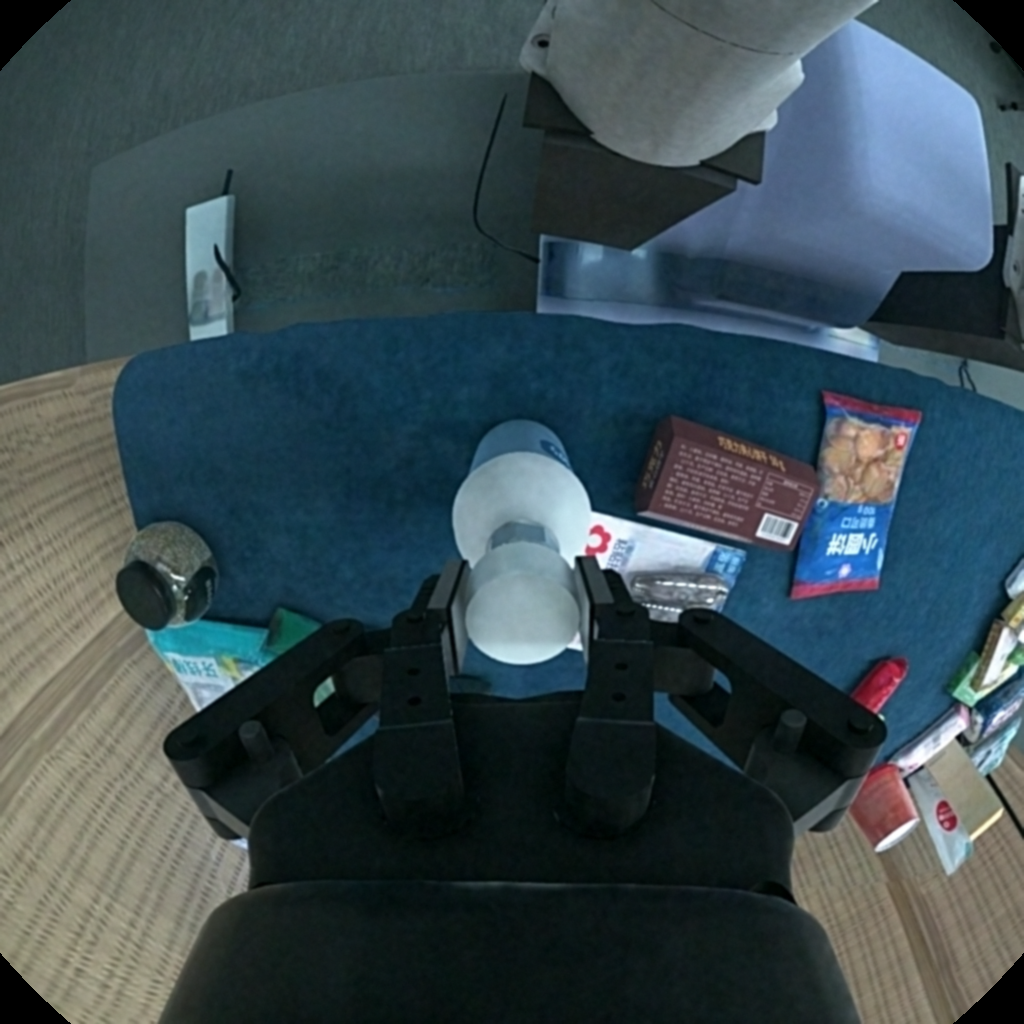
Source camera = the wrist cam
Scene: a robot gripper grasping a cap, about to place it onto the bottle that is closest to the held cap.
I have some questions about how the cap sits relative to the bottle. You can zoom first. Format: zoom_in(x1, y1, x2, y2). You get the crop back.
zoom_in(380, 450, 640, 710)
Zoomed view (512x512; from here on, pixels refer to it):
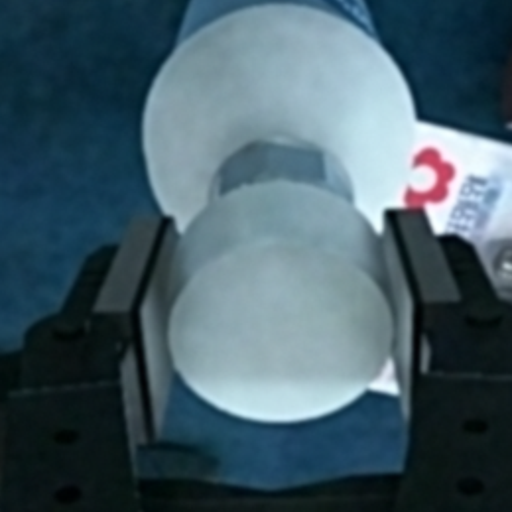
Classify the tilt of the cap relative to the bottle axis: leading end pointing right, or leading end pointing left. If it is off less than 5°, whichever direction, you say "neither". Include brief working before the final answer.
Leading end at (279, 276)
10 mm back along its center line: (280, 311)
If it were straight, that would be at (280, 310)
The difference has a component of 0.4 px right
At about 6.36 px/mm, that's 0.4 / 6.36 = 0.1 mm
Its tail end leans asin(0.1 / 10) = 1° that way, so its leading end points left
Answer: neither
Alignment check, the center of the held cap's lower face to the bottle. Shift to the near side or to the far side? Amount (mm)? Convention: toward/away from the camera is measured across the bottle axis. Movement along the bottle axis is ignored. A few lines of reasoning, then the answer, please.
Leading end at (279, 276), bottle at (281, 238)
Gap along the axis ≈ 30.4 mm
Pushed straight on, it lands at (278, 193)
Its miss has a component of 44.3 px to the near side
Scale that way ≈ 4.42 px/mm
Offset = 44.3 / 4.42 = 10.0 mm
Answer: far side, 10.0 mm
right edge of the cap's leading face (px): (387, 273)
